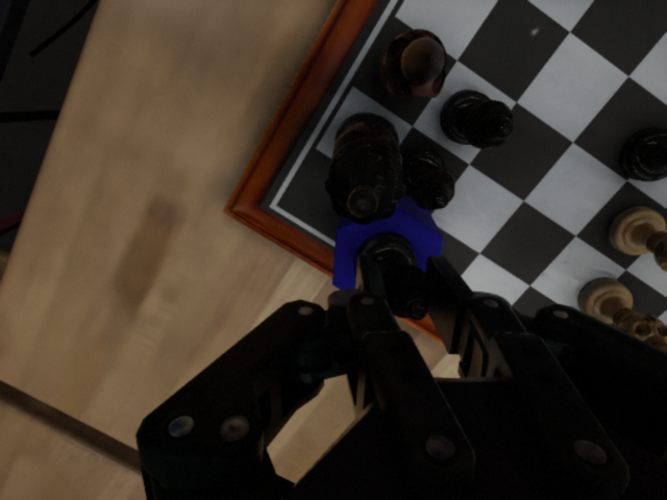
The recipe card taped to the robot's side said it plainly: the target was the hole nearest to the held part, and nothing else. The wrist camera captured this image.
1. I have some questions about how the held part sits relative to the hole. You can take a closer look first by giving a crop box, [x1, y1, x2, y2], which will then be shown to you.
[240, 160, 500, 420]
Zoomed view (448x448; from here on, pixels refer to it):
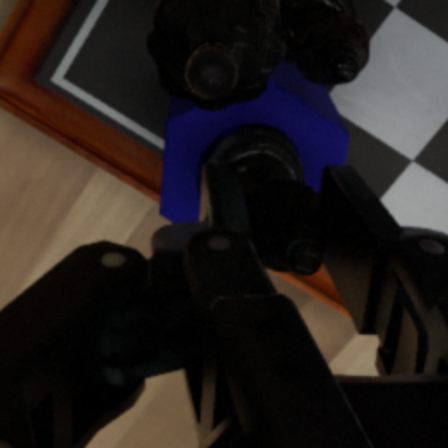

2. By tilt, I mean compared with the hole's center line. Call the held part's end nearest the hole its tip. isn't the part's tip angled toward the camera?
no

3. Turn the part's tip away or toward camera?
toward

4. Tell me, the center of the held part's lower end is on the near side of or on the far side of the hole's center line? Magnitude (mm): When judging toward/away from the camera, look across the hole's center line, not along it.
near side, 1 mm

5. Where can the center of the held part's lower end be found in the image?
(254, 179)

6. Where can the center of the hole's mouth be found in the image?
(251, 177)

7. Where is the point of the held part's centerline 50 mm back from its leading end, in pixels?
(287, 231)

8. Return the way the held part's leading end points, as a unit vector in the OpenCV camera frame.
[-0.02, -0.19, 0.98]

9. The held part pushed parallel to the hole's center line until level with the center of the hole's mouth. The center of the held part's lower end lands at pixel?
(253, 173)

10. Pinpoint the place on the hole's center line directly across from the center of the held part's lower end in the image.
(252, 183)
